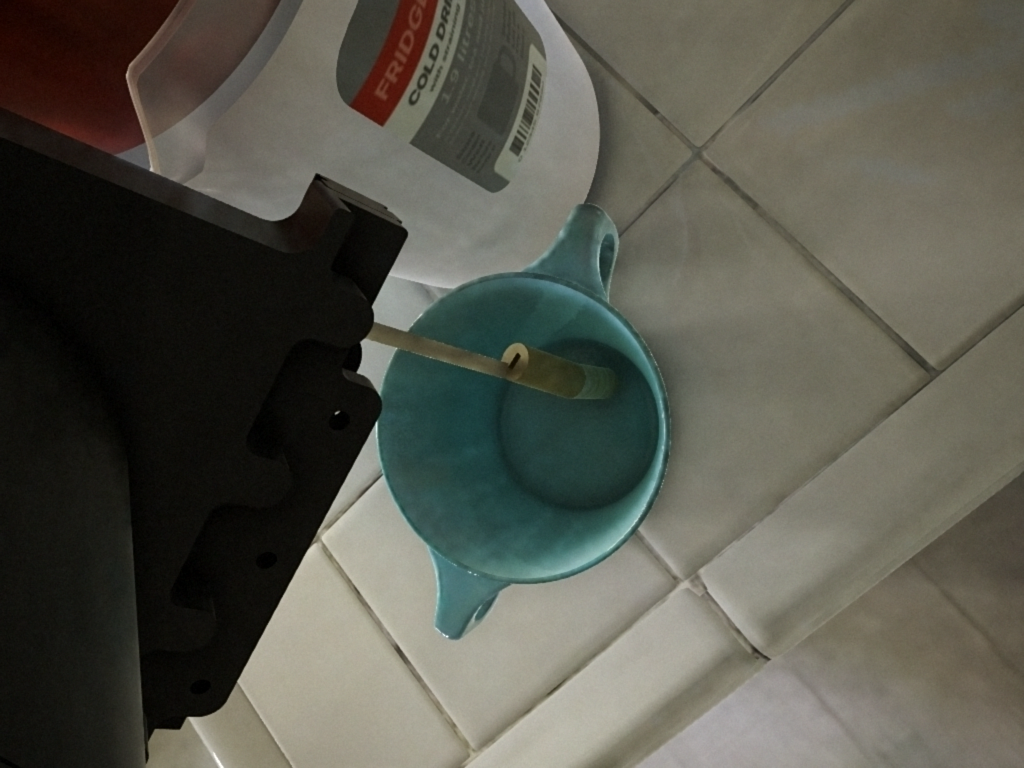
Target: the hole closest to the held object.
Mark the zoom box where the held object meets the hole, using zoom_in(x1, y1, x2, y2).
zoom_in(440, 300, 550, 410)
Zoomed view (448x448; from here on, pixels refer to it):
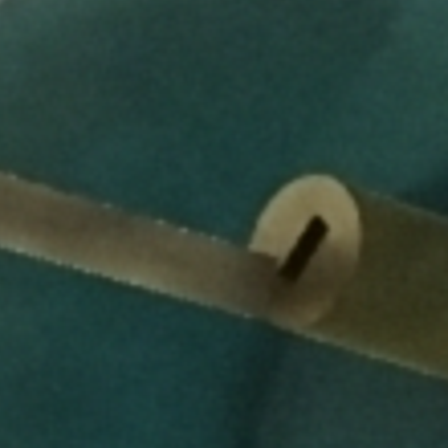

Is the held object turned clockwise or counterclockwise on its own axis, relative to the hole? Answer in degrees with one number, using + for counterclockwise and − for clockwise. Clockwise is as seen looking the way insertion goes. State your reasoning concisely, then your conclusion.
Across its leading end, its midline runs from (255, 319) to (273, 256)
Matched to the hole, that would run from (247, 314) to (281, 261)
So it's rolled about 22° counterclockwise
So: 22

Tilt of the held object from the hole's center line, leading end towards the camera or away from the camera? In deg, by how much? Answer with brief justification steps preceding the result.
If it were straight, the held object would be seen about 47° from end-on
It's seen about 45° from end-on
Its back end leans 47 - 45 = 2° towards the camera, so its leading end points away from the camera
So: away, 2°

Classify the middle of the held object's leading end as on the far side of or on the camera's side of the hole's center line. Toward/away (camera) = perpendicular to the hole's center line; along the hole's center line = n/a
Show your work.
Leading end at (264, 287), hole at (303, 251)
Gap along the axis ≈ 0.1 mm
Pushed straight in, it lands at (265, 288)
Its miss has a component of 24.5 px away from the camera
Scale that way ≈ 9.15 px/mm
Offset = 24.5 / 9.15 = 2.7 mm
So: far side

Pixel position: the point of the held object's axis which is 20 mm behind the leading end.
(73, 230)

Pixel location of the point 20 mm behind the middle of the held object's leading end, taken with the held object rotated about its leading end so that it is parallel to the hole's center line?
(66, 224)

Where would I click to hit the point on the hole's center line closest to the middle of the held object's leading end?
(302, 251)
